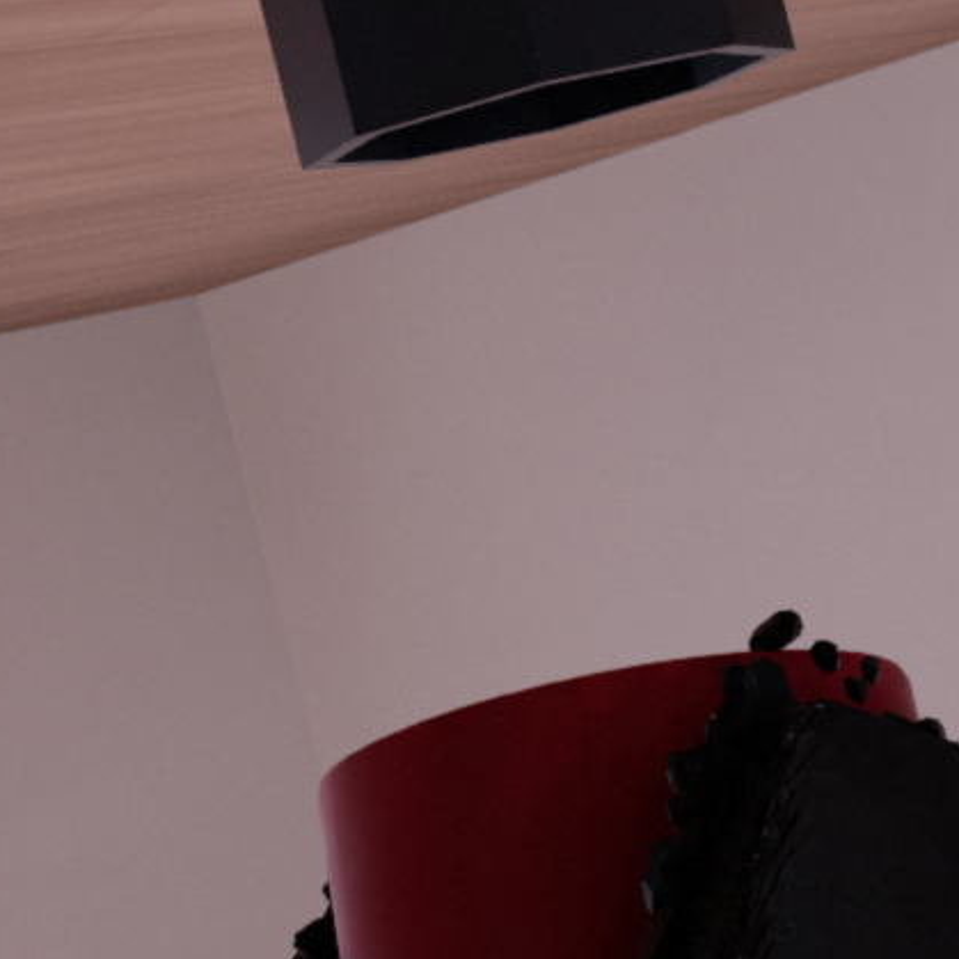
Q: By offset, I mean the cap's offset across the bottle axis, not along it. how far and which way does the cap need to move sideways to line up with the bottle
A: 4.6 mm right
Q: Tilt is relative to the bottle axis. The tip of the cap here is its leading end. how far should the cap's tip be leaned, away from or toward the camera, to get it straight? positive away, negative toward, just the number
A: -21°
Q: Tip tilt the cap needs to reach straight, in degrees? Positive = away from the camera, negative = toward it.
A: -21°
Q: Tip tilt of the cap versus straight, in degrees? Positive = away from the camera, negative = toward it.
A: +21°
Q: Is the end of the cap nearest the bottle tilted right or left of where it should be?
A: right
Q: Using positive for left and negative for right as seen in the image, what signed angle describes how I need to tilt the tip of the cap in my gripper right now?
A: 3°
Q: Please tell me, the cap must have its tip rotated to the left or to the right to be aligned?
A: To the left.
